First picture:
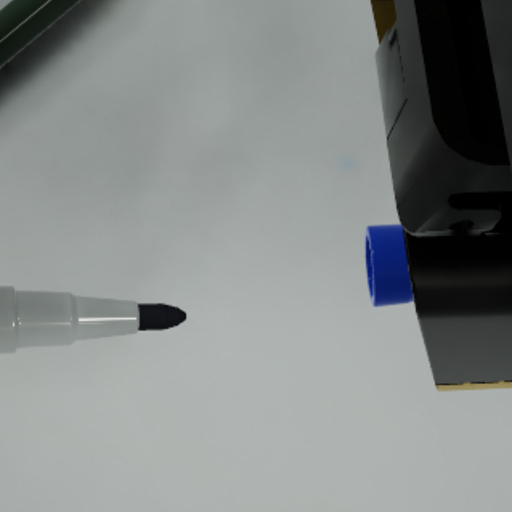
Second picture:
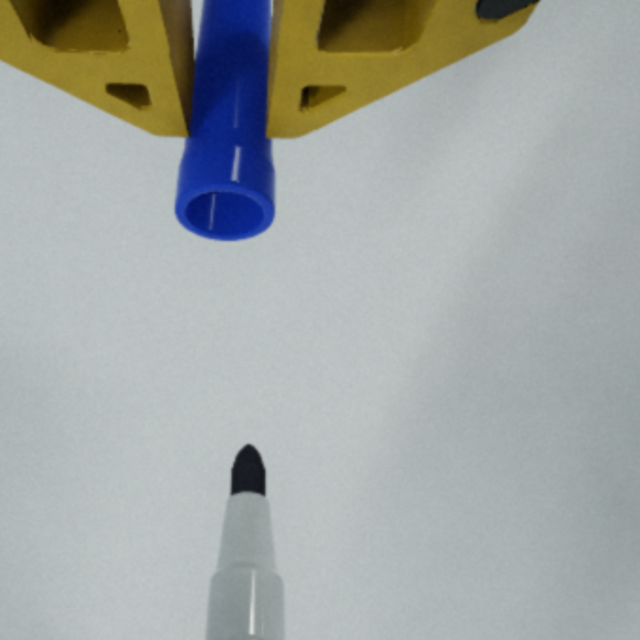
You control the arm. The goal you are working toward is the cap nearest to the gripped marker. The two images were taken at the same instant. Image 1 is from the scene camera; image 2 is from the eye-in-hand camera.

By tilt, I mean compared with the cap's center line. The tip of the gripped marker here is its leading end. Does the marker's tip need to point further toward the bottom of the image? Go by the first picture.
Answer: No
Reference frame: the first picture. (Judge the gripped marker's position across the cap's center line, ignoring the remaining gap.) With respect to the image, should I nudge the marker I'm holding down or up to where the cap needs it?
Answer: up
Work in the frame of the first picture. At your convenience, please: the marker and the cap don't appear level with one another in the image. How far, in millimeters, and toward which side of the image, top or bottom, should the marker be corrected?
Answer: Toward the top, 5 mm
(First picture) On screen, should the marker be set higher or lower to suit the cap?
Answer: higher
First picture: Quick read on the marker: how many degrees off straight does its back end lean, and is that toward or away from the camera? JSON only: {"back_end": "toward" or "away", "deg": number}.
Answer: {"back_end": "toward", "deg": 15}
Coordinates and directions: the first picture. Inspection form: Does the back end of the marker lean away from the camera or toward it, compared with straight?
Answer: The back end leans 15° toward the camera.
